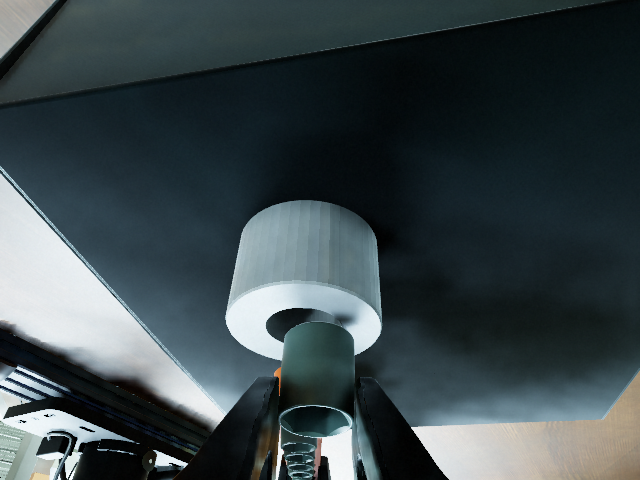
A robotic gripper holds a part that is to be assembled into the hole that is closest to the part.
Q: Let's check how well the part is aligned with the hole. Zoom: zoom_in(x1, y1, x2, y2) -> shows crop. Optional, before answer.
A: zoom_in(220, 210, 460, 450)
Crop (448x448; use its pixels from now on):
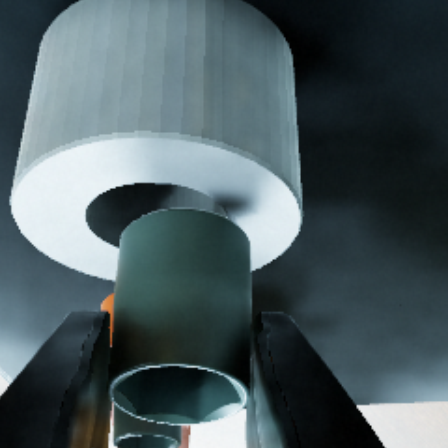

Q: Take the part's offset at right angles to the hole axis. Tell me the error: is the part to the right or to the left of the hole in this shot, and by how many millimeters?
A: To the right, 3.8 millimeters

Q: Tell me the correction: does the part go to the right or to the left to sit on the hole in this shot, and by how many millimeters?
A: To the left, 3.8 millimeters

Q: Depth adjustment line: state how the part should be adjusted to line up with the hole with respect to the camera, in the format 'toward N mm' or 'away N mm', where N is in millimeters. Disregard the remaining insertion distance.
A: away 2.4 mm

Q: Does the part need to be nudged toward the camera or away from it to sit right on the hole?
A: Away from it

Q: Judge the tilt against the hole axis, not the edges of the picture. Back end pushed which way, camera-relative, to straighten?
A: Away from the camera.

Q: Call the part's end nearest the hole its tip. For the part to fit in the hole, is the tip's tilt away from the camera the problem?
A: Yes
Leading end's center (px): (185, 243)
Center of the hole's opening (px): (156, 221)
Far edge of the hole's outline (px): (155, 255)
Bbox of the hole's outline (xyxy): [85, 182, 227, 255]
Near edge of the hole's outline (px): (157, 182)
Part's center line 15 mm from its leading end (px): (180, 360)
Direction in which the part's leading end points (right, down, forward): [0.04, -0.71, 0.71]
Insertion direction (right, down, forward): [0.03, -0.75, 0.66]
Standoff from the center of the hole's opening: 4.2 mm
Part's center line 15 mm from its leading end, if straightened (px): (180, 363)
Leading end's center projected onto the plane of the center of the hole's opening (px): (186, 213)
